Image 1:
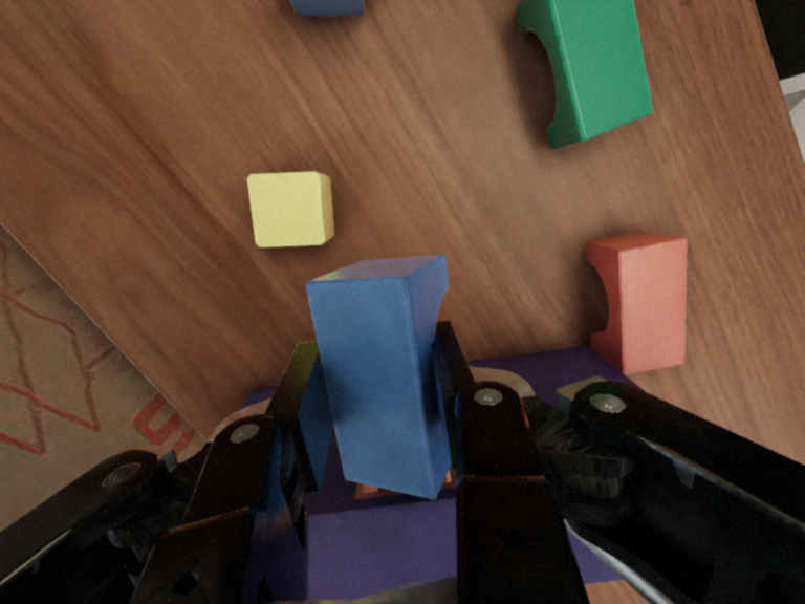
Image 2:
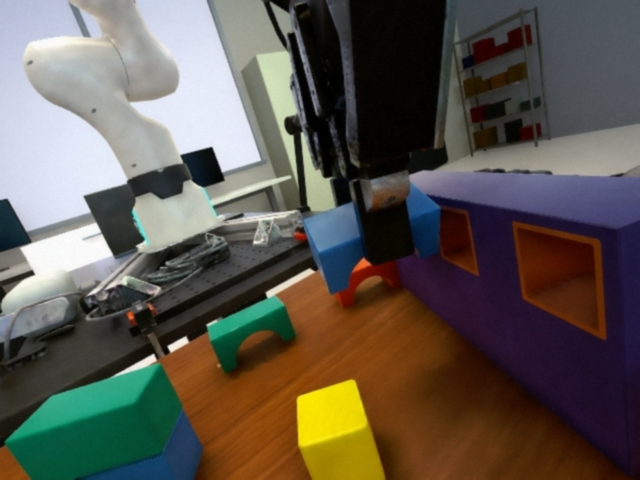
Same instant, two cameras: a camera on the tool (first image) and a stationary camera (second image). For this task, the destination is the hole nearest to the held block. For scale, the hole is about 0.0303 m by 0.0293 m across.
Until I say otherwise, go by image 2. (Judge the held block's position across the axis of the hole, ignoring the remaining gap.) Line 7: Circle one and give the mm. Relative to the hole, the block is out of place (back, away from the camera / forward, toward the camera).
Forward, toward the camera, 4 mm
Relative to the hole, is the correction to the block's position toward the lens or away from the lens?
Away from the lens
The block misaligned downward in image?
No
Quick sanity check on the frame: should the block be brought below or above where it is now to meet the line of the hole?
Below
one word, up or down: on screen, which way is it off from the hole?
up
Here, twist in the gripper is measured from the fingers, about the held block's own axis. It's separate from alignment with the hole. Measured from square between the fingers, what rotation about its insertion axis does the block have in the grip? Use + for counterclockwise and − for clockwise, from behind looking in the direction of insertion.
-26°
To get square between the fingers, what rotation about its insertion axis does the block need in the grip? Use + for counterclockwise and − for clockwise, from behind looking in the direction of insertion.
26°
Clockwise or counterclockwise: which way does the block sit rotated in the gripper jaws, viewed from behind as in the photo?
Clockwise
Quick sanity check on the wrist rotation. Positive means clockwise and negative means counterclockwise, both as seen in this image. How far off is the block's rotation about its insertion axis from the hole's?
25°
